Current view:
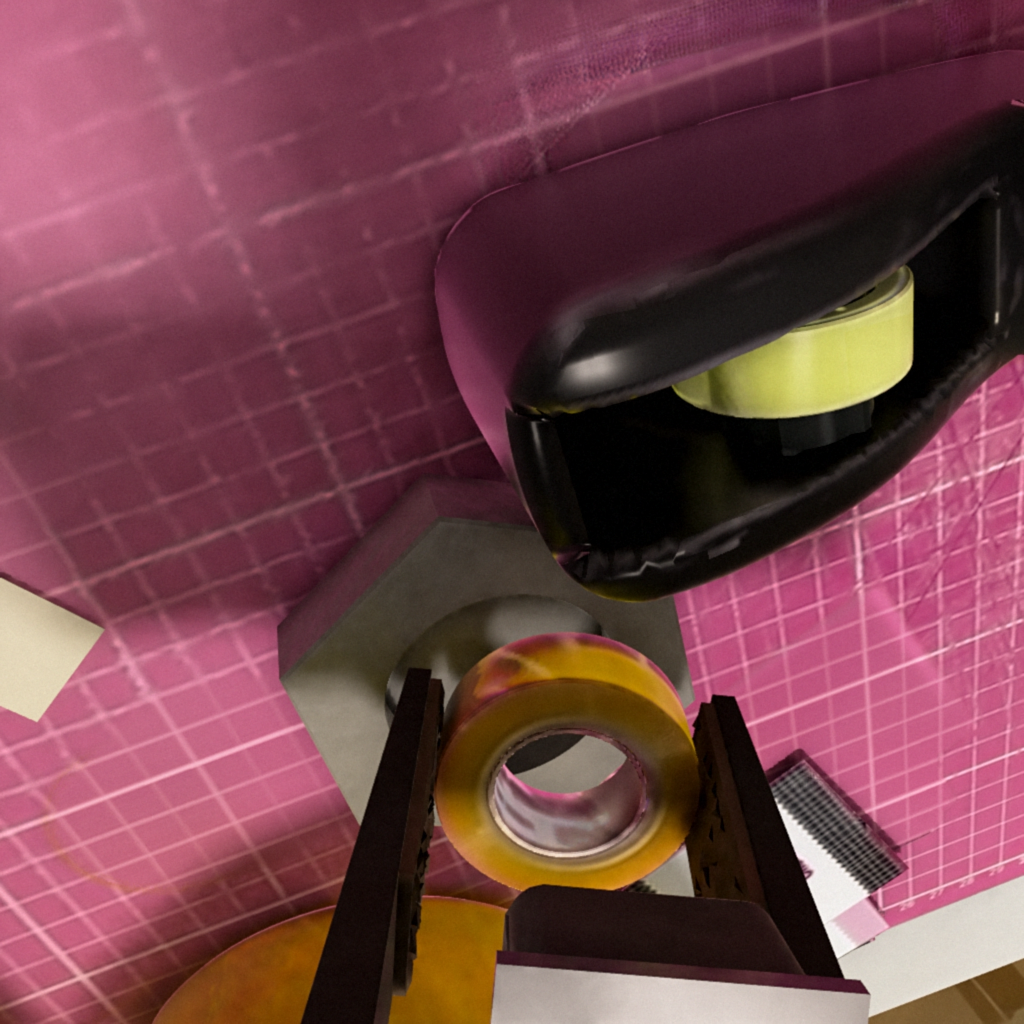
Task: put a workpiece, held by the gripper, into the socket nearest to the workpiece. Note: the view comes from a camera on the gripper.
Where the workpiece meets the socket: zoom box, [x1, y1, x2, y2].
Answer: [340, 480, 830, 970]
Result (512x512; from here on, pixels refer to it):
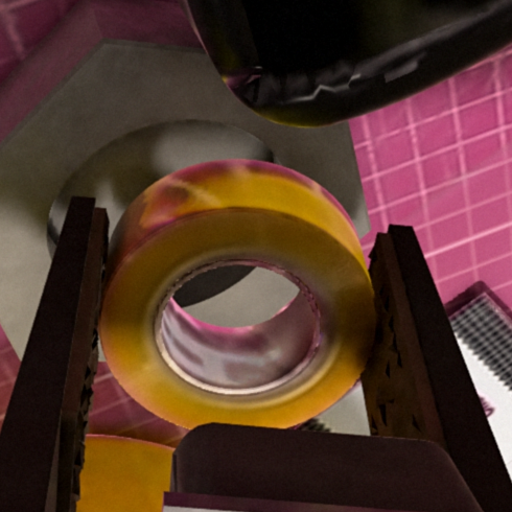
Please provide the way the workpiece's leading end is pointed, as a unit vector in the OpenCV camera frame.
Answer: [0.01, -0.38, 0.92]
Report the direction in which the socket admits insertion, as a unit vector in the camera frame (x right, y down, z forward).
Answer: [-0.23, -0.50, 0.83]
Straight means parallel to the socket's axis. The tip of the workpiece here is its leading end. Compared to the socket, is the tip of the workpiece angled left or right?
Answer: Right.
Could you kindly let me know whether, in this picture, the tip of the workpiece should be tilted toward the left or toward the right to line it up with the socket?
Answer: The tip should be tilted toward the left.
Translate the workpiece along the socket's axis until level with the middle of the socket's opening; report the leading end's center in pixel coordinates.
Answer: [207, 203]
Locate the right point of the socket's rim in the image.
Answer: [286, 178]
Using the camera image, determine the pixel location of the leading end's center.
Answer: [233, 269]
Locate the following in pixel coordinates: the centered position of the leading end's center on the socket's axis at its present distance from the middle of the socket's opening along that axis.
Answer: [194, 289]
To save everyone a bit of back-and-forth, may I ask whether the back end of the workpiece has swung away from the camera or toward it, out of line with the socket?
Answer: Toward
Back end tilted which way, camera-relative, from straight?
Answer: Toward the camera.
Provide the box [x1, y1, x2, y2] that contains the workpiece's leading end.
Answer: [106, 158, 362, 370]
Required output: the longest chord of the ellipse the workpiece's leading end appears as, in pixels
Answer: 256
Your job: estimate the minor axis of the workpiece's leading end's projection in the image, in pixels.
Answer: 212
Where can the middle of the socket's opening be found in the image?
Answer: [170, 221]
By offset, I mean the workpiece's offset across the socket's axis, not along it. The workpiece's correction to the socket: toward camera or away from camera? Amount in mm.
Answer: Away from camera, 1.1 mm.
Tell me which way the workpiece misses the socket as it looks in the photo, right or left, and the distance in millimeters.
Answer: Right, 7.7 millimeters
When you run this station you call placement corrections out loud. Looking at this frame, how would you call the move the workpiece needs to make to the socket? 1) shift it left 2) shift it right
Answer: 1
